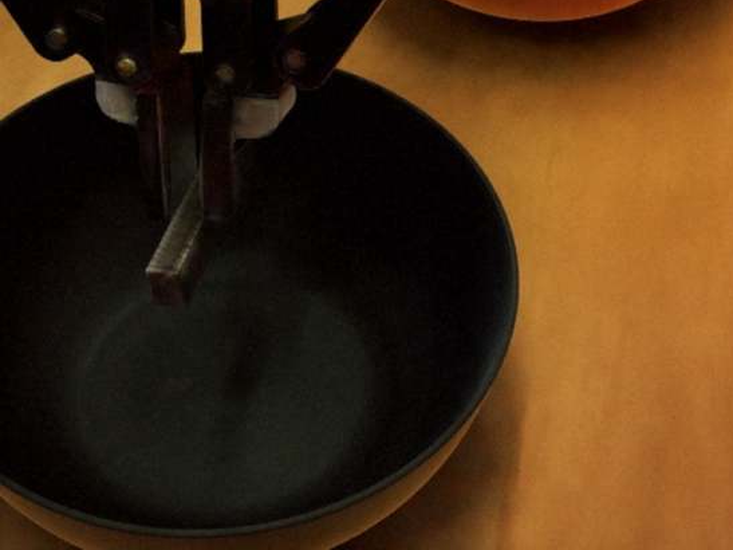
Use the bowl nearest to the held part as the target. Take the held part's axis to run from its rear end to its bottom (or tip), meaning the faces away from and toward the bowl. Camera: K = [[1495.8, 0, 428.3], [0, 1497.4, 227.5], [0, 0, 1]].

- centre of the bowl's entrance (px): [213, 262]
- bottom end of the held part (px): [206, 231]
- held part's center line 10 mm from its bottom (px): [200, 204]
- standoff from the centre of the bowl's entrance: 12.9 mm

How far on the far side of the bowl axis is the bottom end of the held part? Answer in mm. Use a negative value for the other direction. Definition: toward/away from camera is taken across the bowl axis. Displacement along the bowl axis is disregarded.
0.6

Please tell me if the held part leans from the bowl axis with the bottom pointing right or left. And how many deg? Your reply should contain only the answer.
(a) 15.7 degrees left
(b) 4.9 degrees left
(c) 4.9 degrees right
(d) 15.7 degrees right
c

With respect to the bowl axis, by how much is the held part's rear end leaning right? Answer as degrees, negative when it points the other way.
-4.9

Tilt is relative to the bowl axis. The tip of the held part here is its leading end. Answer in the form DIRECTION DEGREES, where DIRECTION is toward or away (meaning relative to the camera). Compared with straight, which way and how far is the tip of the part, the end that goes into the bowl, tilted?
toward 7.3
